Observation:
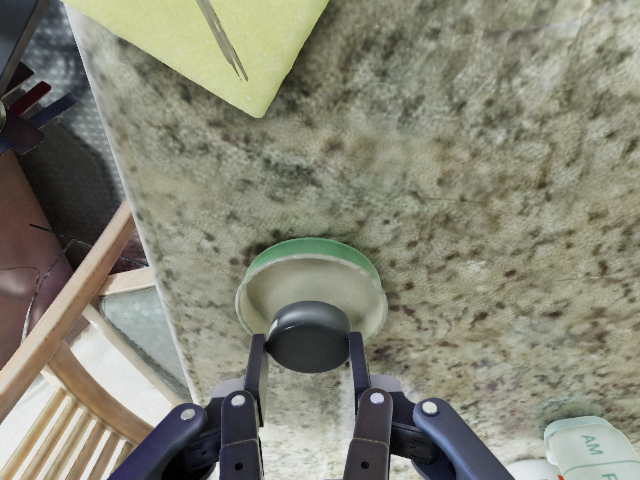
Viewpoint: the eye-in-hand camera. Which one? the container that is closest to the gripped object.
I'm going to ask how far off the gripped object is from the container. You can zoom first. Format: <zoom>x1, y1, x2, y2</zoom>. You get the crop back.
<zoom>190, 180, 490, 480</zoom>
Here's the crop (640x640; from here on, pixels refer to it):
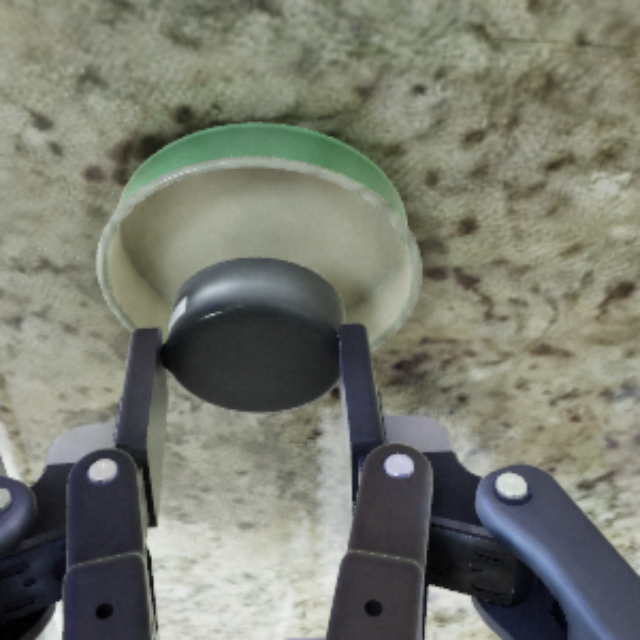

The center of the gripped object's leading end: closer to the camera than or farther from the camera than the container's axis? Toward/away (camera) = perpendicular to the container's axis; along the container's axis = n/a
farther

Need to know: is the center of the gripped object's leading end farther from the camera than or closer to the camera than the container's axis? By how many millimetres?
8.1 mm farther

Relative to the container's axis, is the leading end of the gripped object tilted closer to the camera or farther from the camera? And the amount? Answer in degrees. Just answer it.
0°
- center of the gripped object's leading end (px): (258, 314)
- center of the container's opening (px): (259, 283)
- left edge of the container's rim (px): (105, 274)
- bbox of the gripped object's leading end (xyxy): [171, 255, 344, 365]
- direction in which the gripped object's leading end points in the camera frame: [0.01, -0.63, 0.78]
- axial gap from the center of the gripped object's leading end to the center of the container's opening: 2.3 mm
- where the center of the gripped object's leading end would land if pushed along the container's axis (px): (258, 306)
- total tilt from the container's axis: 1°
